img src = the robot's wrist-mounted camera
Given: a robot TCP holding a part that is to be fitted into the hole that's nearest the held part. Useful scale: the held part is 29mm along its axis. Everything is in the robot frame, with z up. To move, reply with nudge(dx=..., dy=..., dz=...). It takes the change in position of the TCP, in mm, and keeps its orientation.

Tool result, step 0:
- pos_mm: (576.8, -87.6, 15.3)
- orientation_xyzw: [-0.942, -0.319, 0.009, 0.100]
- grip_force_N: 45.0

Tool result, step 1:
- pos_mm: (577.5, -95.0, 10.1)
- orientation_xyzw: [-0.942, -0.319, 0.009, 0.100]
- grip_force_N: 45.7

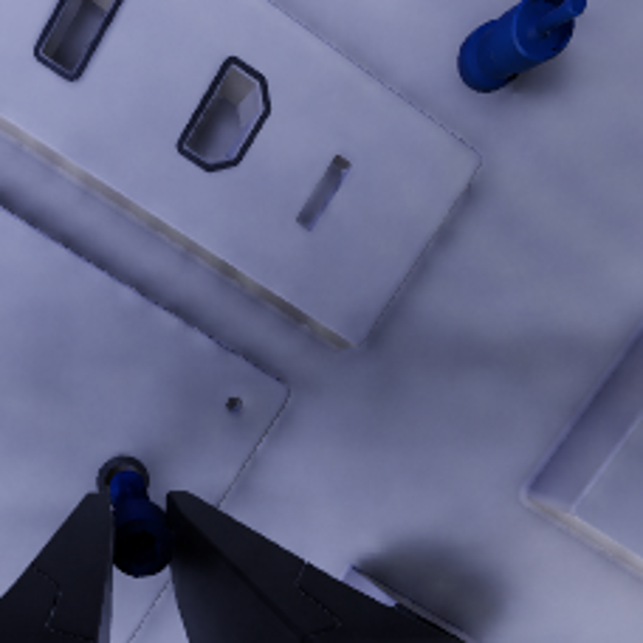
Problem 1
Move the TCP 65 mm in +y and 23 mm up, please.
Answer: nudge(dx=0.0, dy=65.0, dz=23.0)

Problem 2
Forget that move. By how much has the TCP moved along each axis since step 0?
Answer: (0.7, -7.4, -5.2)
